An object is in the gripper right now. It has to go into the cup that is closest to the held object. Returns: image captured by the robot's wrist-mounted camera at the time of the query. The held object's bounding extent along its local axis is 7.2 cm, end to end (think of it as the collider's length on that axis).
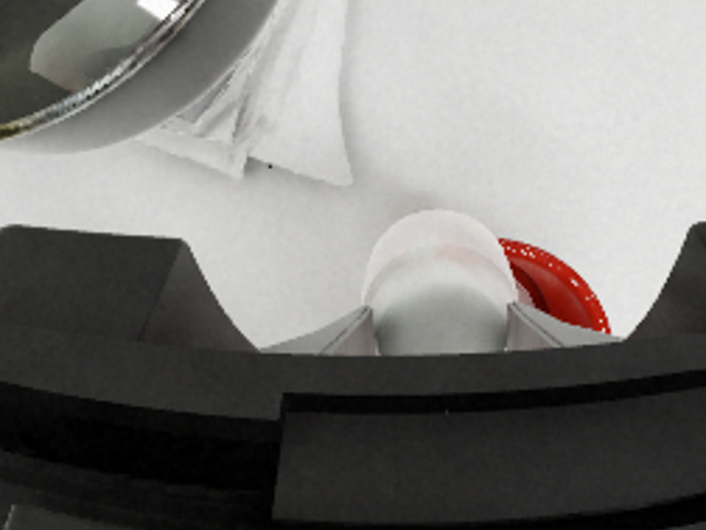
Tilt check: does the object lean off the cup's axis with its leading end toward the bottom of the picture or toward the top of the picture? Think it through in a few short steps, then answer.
Leading end at (437, 276)
50 mm back along its center line: (441, 334)
If it were straight, that would be at (446, 295)
The difference has a component of 40.6 px toward the bottom of the picture
At about 3.86 px/mm, that's 40.6 / 3.86 = 10.5 mm
Its tail end leans asin(10.5 / 50) = 12° that way, so its leading end points toward the top of the picture
Final answer: Up
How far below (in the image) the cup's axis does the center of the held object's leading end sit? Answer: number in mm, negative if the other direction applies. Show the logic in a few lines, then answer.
Leading end at (437, 276), cup at (487, 367)
Gap along the axis ≈ 13.3 mm
Pushed straight in, it lands at (436, 273)
Its miss has a component of 94.7 px toward the top of the picture
Scale that way ≈ 2.82 px/mm
Offset = 94.7 / 2.82 = 33.6 mm
Final answer: -33.6
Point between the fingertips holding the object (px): (436, 318)
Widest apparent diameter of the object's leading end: 141 px
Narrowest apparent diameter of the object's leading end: 130 px
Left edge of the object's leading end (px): (367, 275)
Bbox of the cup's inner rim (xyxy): [367, 251, 604, 475]
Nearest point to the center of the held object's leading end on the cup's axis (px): (492, 375)
